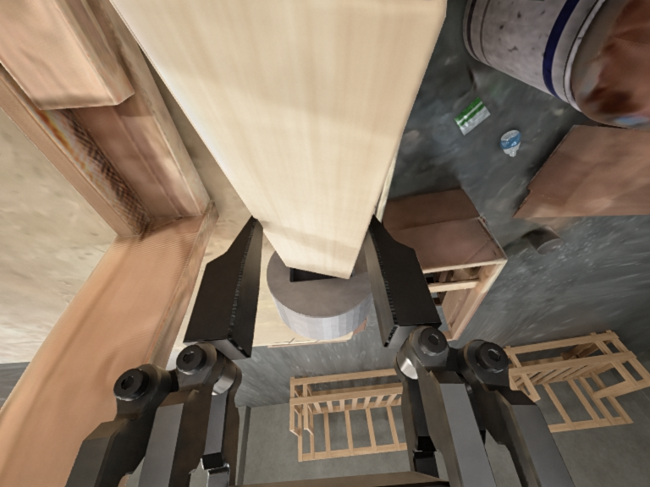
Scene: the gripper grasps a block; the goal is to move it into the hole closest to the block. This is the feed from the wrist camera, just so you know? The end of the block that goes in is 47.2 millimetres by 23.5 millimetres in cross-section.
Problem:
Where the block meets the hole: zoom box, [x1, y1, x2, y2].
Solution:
[120, 0, 510, 390]
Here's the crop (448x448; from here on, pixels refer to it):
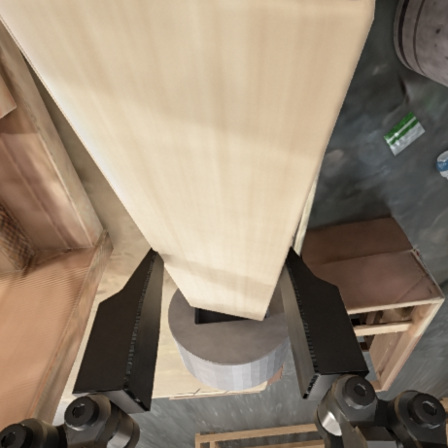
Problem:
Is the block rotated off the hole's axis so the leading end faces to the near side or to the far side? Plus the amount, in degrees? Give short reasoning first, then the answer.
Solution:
If it were straight, the block would be seen about 40° from end-on
It's seen about 17° from end-on
Its rear end leans 40 - 17 = 23° to the near side, so its leading end points to the far side
=> 23° to the far side
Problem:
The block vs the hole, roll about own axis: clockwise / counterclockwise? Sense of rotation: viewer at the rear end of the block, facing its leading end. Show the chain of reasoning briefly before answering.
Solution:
Across its leading end, its midline runs from (194, 289) to (266, 303)
Matched to the hole, that would run from (193, 299) to (266, 293)
So it's rolled about 18° clockwise
=> clockwise
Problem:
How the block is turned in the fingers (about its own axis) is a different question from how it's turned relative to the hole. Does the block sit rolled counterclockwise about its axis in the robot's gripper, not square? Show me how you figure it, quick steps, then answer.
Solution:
Across its leading end, its midline runs from (194, 289) to (266, 303)
Square in the fingers, that would run from (193, 299) to (266, 293)
So it's rolled about 16° clockwise
=> no
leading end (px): (230, 296)
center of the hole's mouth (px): (231, 305)
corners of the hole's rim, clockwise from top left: (195, 294), (264, 288), (270, 317), (194, 324)
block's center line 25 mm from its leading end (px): (228, 283)
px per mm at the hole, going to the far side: 1.2
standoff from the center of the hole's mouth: 9.7 mm
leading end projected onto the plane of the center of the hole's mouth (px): (231, 305)
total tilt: 23°
